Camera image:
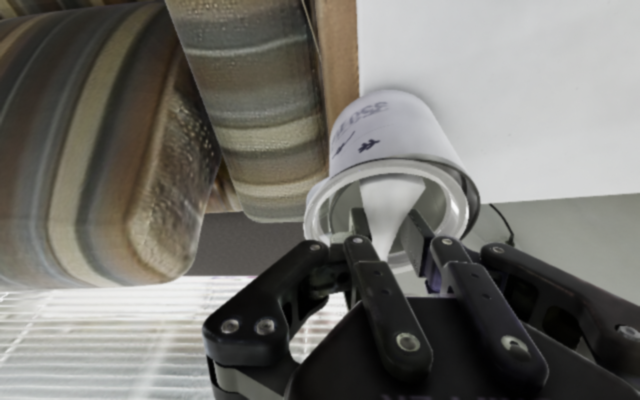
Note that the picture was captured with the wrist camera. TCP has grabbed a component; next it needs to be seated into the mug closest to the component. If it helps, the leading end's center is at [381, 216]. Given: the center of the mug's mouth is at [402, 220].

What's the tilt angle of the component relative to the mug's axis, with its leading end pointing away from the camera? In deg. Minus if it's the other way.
-1
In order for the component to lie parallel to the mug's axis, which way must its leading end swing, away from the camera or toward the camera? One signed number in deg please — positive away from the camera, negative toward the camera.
1
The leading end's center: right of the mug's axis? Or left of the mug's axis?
left
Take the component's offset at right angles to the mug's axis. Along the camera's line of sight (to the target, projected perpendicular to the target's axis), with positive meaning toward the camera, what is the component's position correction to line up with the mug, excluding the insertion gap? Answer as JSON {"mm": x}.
{"mm": -9.1}
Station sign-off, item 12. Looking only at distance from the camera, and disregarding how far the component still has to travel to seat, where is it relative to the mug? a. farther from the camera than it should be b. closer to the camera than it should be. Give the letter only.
b
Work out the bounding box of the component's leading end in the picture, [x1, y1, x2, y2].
[310, 157, 456, 259]
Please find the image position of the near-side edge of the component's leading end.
[367, 159]
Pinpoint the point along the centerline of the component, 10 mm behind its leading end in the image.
[383, 229]
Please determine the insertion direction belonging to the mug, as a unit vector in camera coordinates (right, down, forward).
[0.03, -0.66, 0.75]
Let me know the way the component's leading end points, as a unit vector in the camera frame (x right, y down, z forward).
[0.02, -0.68, 0.73]
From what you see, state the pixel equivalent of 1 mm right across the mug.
1.7
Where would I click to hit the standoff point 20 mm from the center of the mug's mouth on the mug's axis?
[408, 246]
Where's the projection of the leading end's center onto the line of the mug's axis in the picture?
[402, 223]
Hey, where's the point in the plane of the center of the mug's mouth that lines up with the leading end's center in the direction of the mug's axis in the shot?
[380, 214]
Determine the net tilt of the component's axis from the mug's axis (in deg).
2°
